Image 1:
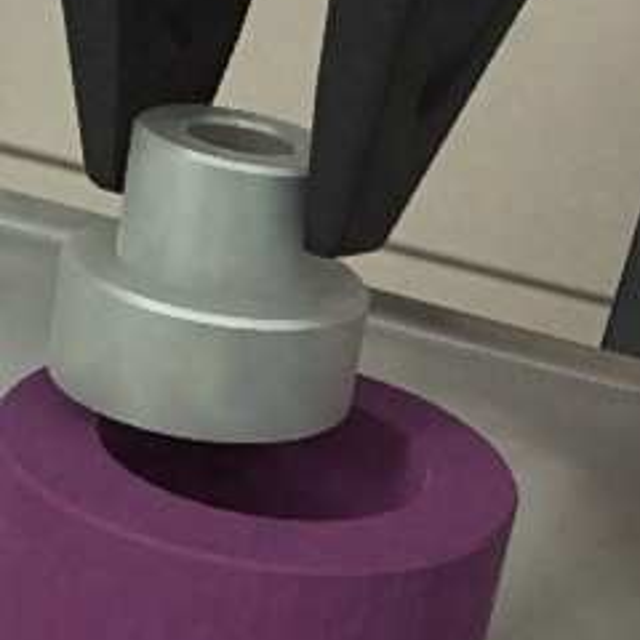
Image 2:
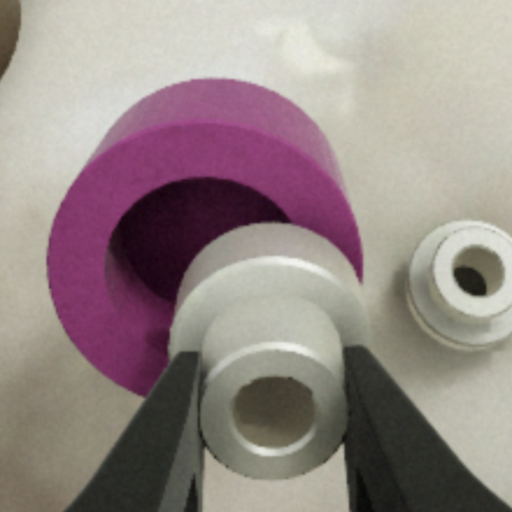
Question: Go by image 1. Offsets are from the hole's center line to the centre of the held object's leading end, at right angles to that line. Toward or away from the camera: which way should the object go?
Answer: Toward the camera
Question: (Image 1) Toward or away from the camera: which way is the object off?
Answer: Away from the camera
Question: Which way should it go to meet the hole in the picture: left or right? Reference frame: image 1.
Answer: Right
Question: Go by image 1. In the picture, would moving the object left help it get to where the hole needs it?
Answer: No
